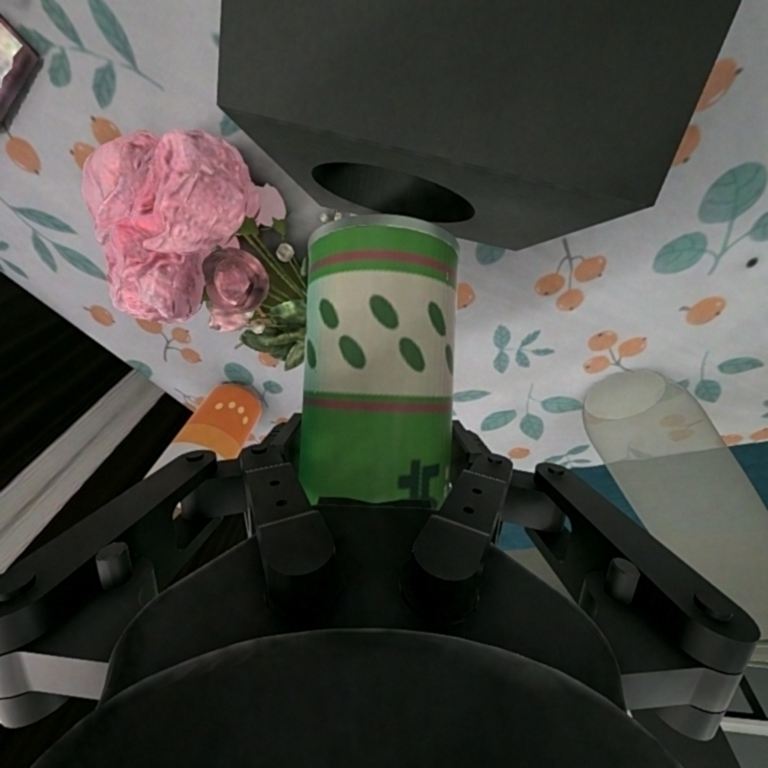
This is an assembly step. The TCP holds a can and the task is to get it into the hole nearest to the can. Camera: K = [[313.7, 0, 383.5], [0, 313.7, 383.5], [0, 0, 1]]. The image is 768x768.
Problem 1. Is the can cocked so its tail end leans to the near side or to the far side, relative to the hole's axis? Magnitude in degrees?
19° to the near side

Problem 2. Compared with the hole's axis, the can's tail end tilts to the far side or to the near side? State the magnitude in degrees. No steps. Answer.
19° to the near side

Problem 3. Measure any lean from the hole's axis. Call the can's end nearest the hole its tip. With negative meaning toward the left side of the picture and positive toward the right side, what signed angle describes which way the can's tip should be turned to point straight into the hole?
+9°

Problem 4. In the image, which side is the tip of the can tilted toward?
Left
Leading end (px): (384, 254)
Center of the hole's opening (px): (393, 198)
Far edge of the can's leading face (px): (382, 280)
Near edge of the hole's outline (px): (399, 171)
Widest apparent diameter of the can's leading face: 152 px
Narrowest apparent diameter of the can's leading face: 66 px
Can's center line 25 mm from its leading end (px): (381, 310)
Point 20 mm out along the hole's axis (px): (384, 247)
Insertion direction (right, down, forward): [0.21, -0.93, -0.30]
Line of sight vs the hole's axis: 77°
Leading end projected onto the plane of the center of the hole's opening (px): (395, 197)
